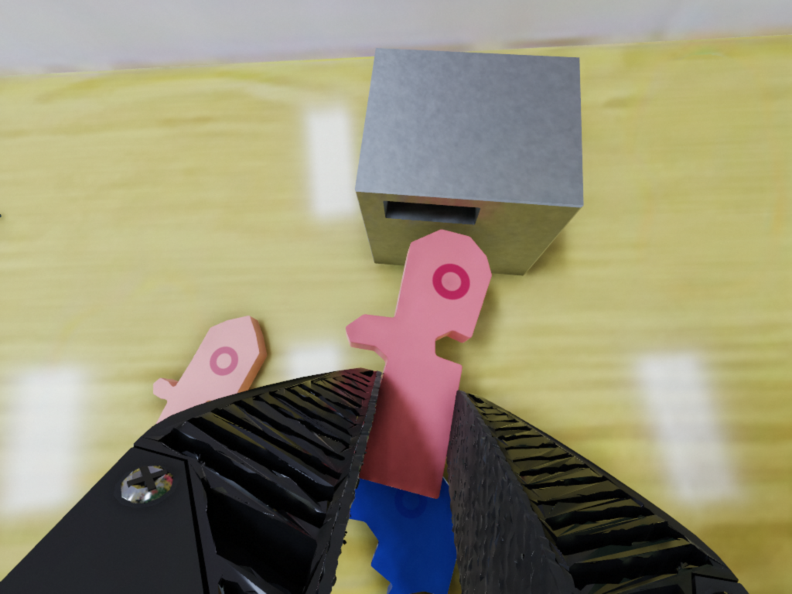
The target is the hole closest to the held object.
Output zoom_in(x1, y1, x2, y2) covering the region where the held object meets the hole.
zoom_in(210, 120, 670, 580)
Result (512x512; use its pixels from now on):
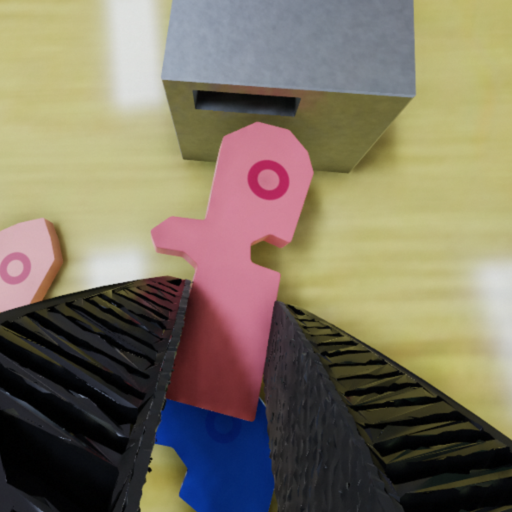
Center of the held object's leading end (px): [271, 131]
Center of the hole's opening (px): [245, 103]
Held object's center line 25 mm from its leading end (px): [248, 223]
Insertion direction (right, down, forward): [0.10, -0.96, 0.27]
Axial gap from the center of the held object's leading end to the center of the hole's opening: 4.4 mm
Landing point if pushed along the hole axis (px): [272, 116]
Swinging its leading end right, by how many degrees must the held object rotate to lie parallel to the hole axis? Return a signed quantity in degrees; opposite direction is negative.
-9
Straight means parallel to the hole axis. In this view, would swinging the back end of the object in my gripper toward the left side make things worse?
Yes
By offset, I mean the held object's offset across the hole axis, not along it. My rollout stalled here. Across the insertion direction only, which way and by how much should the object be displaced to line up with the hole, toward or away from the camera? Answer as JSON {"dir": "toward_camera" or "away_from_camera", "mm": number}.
{"dir": "toward_camera", "mm": 5.7}
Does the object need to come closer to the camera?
Yes.
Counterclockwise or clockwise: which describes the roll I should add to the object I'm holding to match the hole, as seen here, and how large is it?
Counterclockwise, 8°.
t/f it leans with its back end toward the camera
true
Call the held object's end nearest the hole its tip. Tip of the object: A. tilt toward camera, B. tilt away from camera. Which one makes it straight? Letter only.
A
